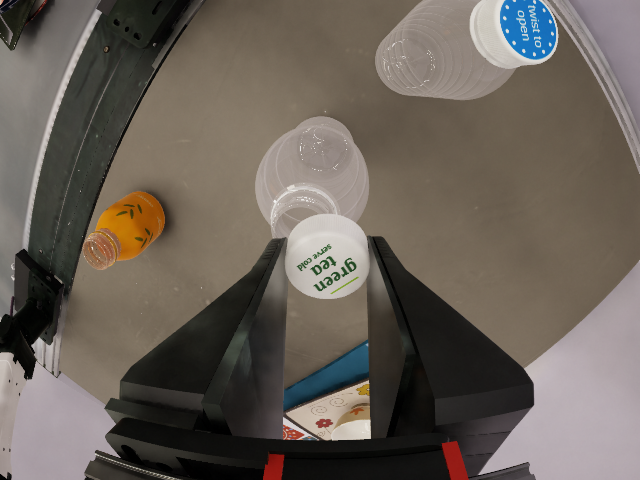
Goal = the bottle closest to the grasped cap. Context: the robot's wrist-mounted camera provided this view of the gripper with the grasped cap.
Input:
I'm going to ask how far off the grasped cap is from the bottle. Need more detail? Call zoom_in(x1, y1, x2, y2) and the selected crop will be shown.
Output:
zoom_in(210, 100, 430, 320)
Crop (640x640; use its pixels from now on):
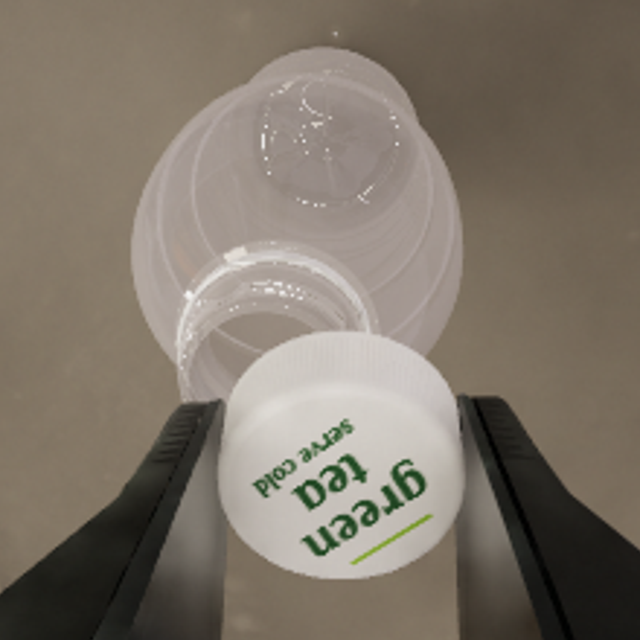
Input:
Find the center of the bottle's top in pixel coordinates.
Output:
(265, 386)
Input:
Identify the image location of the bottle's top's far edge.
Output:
(257, 462)
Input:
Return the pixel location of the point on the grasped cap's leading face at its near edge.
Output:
(359, 330)
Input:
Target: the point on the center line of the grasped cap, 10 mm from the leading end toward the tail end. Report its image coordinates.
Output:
(341, 481)
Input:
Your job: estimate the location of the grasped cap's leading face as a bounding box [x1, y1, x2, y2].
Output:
[224, 329, 459, 523]
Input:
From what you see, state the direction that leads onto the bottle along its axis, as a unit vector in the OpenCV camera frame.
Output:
[0.04, -0.45, 0.89]
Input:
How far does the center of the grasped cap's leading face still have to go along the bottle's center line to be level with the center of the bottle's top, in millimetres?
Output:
10.9 mm
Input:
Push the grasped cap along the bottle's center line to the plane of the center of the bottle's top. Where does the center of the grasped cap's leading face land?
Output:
(343, 396)
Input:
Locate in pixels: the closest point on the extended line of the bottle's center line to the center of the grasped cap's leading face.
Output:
(257, 422)
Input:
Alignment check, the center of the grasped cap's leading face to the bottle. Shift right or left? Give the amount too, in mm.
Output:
Left, 10.9 mm
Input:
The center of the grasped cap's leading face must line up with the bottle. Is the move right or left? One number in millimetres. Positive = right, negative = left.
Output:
-10.9
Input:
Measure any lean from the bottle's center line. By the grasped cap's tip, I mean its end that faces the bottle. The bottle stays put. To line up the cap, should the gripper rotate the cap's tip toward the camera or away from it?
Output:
Rotate the tip 6.5° away from the camera.
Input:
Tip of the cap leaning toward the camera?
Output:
Yes
